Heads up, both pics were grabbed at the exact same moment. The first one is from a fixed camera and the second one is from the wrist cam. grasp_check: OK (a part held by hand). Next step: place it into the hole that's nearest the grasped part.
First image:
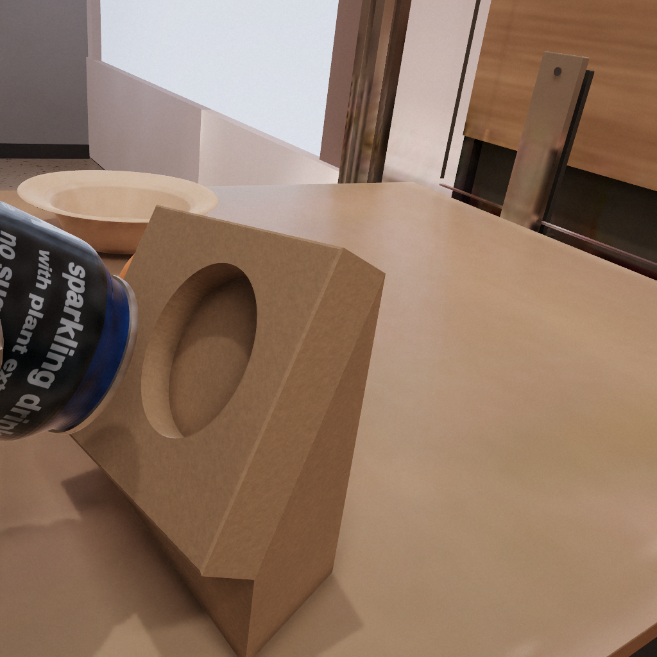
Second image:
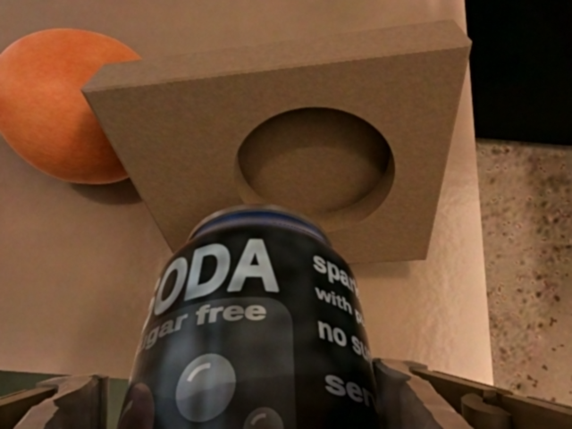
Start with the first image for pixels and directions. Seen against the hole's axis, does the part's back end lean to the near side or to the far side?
Near side

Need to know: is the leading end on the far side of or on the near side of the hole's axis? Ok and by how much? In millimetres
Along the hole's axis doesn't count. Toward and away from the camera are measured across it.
22.8 mm to the far side

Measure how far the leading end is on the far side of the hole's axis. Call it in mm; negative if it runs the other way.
+22.8

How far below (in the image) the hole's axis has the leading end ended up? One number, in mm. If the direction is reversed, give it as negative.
+13.2

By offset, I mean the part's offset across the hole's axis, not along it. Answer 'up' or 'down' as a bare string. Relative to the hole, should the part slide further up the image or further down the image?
up

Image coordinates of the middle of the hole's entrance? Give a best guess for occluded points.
[194, 347]

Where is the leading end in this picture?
[86, 353]

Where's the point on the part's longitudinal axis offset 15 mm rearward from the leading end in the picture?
[44, 339]

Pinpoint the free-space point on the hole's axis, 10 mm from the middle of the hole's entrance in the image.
[169, 338]

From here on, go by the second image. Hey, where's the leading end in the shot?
[260, 257]

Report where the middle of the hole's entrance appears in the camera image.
[313, 179]

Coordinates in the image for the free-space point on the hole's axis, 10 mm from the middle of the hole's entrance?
[313, 197]

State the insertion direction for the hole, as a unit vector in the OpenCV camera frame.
[0.04, -0.71, 0.70]

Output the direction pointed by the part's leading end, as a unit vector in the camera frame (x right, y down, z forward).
[-0.02, -0.68, 0.74]

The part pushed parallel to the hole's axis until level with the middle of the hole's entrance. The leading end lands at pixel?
[265, 212]

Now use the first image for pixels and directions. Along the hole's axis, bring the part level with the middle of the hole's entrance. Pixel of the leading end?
[147, 372]

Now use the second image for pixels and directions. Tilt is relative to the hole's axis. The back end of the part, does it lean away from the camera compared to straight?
No

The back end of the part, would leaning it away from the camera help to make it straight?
Yes

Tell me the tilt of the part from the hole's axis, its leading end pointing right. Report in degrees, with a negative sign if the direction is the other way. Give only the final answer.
-3

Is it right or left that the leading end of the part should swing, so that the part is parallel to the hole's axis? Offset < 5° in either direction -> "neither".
neither
